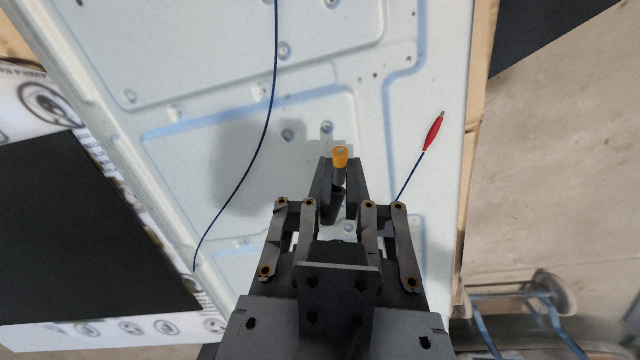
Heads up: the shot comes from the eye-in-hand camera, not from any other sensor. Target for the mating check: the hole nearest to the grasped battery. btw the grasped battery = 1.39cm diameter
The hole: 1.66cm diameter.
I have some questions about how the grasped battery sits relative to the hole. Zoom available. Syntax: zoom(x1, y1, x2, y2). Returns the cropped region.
zoom(300, 120, 400, 220)
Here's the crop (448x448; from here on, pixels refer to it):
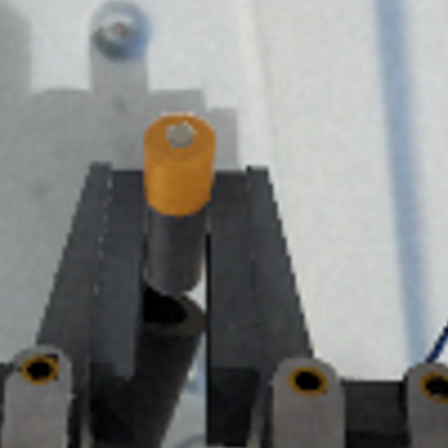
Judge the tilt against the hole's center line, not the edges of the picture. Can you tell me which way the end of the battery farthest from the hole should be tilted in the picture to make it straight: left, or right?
Right
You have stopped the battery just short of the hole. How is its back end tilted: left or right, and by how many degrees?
Left, 9°
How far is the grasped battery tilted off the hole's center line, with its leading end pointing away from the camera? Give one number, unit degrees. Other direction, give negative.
35
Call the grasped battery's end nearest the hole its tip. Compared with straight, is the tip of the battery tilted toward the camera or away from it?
The tip is tilted 35° away from the camera.
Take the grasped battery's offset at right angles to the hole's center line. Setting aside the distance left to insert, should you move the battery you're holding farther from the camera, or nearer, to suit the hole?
Nearer
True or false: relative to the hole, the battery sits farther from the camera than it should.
True
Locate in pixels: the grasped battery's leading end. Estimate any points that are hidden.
(174, 273)
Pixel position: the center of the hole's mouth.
(152, 305)
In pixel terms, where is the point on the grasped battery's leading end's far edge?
(179, 249)
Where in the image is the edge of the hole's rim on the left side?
(117, 293)
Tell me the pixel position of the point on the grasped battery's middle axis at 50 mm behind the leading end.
(179, 135)
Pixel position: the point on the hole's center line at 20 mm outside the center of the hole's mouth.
(178, 228)
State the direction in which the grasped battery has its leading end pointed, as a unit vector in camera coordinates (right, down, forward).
[0.06, 0.54, 0.84]
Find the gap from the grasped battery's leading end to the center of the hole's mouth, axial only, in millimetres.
5 mm
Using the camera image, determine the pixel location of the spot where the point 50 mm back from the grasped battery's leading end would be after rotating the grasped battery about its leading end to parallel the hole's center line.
(243, 72)
